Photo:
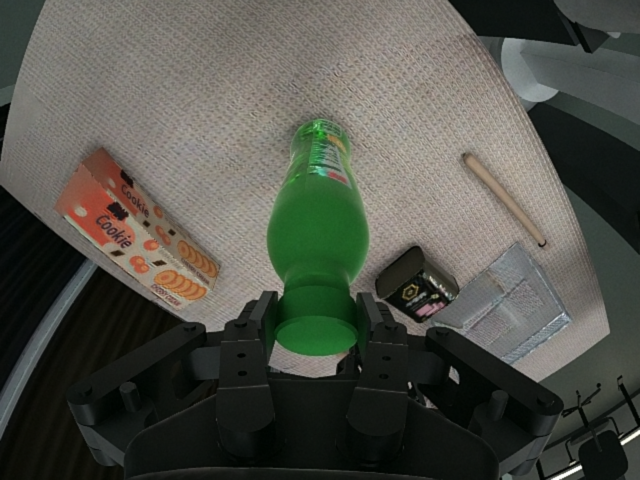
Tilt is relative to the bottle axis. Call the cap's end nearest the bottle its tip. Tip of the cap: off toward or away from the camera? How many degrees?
Toward, 10°

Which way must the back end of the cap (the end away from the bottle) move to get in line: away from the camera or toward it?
Toward it

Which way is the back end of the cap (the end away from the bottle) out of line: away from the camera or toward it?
Away from the camera

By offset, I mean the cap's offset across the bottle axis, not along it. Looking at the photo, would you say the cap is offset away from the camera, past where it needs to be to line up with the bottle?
Yes

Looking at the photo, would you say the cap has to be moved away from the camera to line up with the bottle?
No
